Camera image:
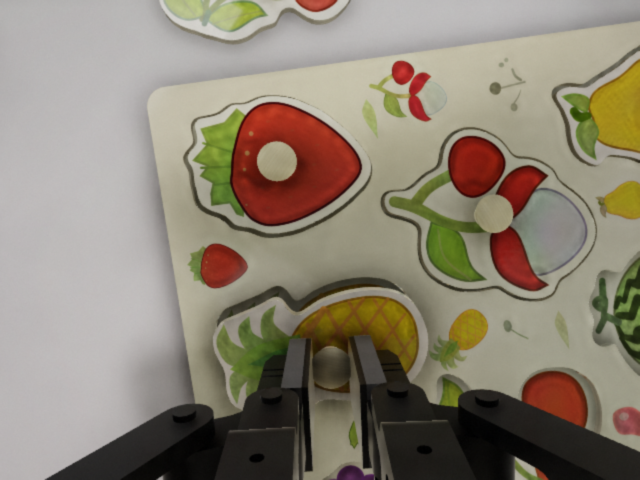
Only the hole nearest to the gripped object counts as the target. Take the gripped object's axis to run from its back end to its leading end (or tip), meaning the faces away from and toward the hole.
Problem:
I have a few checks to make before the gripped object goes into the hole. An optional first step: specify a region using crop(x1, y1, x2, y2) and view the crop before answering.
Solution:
crop(80, 100, 460, 480)
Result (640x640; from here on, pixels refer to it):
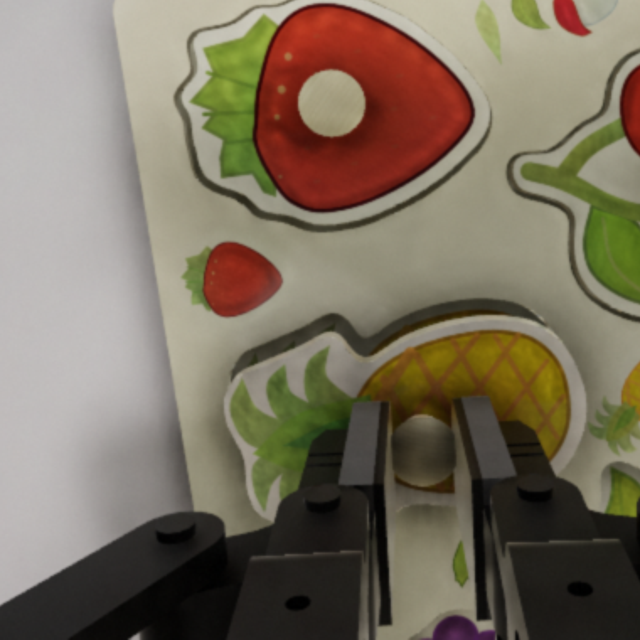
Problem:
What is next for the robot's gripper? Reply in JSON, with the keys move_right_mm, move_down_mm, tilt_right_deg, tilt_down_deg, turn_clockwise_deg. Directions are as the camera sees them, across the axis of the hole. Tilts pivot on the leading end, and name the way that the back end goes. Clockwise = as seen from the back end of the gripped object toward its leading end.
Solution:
{"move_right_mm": 0.0, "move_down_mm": -0.2, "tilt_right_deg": 3, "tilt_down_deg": -11, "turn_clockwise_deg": 0}
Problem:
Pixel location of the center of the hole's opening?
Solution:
(404, 405)
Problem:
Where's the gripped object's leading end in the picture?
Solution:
(408, 414)
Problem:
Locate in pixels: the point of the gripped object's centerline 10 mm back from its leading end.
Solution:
(409, 435)
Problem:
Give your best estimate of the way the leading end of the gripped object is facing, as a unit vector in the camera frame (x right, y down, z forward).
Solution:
[-0.01, -0.17, 0.99]
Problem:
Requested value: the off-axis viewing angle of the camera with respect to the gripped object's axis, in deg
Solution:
22
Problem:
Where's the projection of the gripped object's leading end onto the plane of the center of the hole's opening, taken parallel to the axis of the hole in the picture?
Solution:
(404, 406)
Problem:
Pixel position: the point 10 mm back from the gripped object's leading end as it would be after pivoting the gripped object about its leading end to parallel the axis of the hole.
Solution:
(412, 424)
